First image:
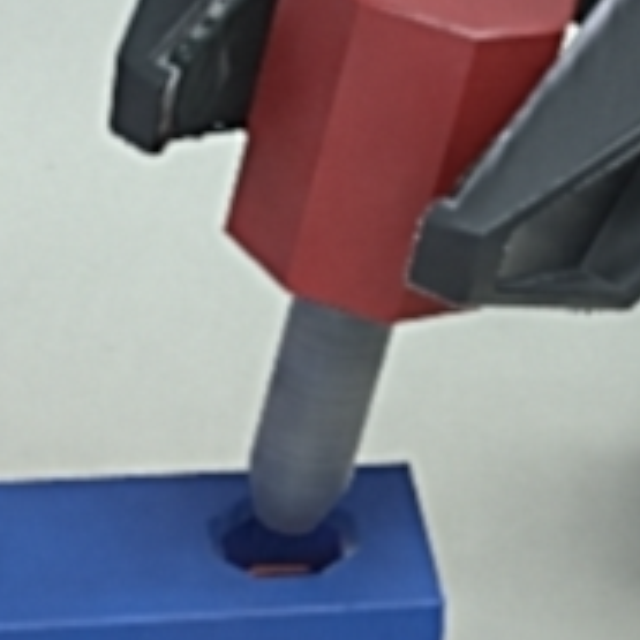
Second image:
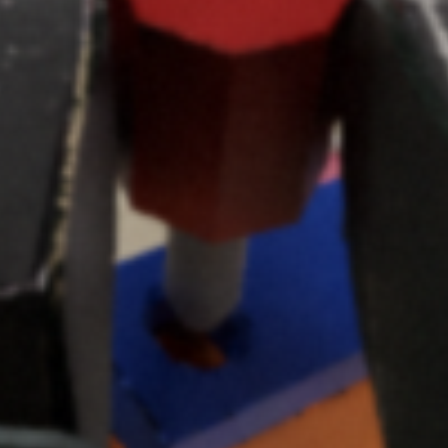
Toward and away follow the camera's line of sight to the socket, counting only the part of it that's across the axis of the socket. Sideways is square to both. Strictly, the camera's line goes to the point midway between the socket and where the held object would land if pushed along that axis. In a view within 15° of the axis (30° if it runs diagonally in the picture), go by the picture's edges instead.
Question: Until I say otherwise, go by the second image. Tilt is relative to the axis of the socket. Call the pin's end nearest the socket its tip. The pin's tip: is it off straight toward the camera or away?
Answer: Away, by 8°.
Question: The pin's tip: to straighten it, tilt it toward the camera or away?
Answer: Toward, by 8°.
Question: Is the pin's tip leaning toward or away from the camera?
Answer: It's leaning away from the camera.
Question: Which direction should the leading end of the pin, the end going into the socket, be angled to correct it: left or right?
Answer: left
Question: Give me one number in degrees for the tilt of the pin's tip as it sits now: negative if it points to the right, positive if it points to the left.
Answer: -10°
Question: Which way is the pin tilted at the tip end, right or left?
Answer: Right
